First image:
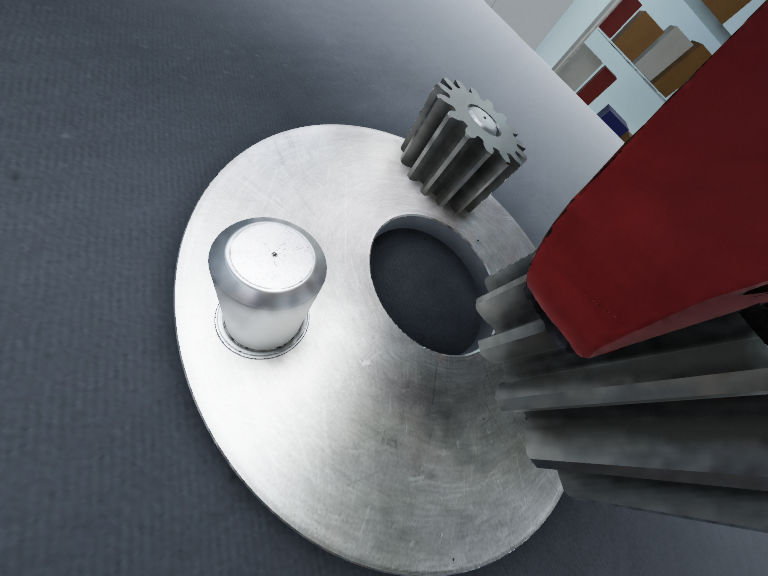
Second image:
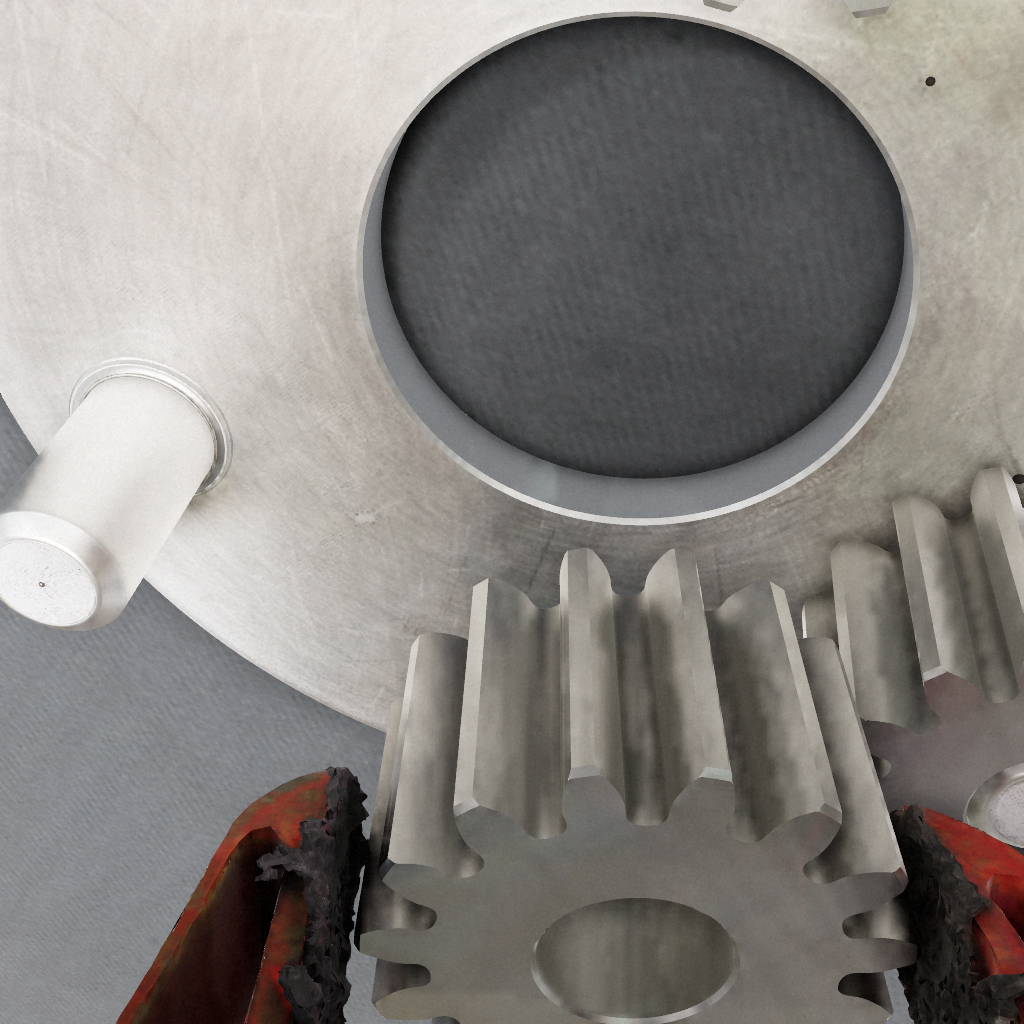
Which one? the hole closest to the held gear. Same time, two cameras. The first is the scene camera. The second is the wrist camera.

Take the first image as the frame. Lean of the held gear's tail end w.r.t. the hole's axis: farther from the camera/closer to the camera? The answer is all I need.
farther
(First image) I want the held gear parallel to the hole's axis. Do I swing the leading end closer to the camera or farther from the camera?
farther
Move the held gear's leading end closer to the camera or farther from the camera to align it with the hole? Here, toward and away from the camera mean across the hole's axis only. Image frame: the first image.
farther
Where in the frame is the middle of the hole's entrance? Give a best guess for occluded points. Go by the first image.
(440, 277)
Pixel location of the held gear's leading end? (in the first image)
(546, 364)
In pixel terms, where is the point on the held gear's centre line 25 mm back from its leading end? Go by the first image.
(743, 324)
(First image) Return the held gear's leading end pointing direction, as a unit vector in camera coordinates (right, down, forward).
[-0.54, 0.43, 0.72]
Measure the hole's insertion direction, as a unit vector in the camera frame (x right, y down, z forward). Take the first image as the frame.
[-0.43, 0.41, 0.80]
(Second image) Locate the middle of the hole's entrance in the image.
(627, 303)
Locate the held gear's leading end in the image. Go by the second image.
(619, 727)
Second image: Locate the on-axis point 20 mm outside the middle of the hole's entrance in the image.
(609, 419)
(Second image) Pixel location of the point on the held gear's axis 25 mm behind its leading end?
(634, 963)
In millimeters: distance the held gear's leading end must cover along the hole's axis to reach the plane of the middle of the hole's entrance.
23.5 mm
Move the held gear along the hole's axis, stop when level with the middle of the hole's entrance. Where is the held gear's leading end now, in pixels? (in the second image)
(636, 567)
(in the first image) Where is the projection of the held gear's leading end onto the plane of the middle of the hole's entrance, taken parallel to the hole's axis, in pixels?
(465, 377)
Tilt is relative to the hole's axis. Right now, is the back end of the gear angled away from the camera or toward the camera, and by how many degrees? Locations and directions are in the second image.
Toward the camera, 3 degrees
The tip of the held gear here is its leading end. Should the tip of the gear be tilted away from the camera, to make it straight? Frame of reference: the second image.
No
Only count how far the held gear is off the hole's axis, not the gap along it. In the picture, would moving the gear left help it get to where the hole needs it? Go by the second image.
Yes
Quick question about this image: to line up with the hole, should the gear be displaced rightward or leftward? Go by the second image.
It should be displaced leftward.
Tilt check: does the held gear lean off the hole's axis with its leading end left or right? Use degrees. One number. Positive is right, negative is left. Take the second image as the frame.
-7
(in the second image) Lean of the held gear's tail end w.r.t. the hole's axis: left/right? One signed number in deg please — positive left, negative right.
-7
